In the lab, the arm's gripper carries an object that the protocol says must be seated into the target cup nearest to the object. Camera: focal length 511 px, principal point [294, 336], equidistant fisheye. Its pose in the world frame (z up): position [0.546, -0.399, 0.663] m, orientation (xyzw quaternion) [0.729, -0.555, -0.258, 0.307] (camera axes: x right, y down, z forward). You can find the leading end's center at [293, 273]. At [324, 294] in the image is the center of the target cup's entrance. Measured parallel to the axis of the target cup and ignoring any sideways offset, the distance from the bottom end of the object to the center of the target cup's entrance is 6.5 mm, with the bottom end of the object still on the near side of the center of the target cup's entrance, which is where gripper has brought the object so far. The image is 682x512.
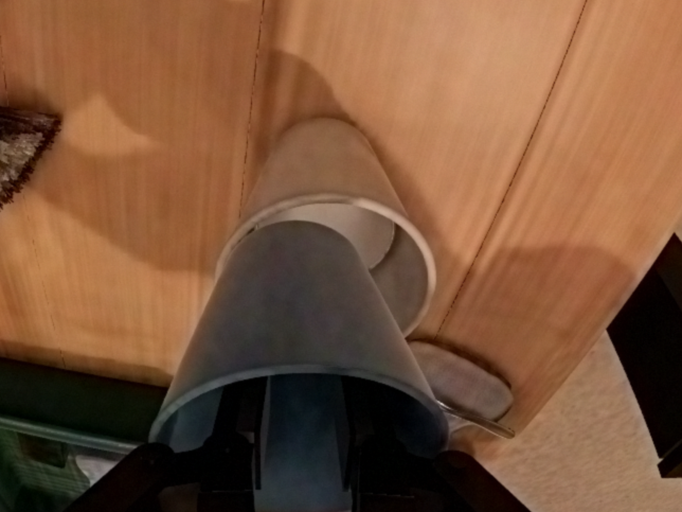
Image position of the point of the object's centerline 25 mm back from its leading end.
[295, 320]

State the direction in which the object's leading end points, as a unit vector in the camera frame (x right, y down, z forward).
[-0.02, -0.73, 0.68]

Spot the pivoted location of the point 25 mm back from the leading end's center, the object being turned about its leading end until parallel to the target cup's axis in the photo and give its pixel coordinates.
[291, 321]

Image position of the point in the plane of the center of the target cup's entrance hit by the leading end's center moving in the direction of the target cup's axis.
[294, 262]

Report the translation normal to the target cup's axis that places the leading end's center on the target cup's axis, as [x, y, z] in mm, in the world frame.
[-12.5, -16.0, 0.0]

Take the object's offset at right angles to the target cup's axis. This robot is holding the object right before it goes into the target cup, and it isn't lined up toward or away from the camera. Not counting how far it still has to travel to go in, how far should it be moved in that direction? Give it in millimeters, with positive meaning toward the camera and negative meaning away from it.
-16 mm

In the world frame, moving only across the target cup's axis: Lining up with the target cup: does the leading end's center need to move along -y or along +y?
-y

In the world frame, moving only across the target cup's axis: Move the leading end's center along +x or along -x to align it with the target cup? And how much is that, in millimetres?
13 mm -x

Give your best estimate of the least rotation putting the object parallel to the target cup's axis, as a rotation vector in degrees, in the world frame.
[-3, -1, 0]

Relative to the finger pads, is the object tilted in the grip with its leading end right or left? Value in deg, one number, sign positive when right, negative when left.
-2

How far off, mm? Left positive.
12 mm

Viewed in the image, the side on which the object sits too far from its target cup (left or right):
Left
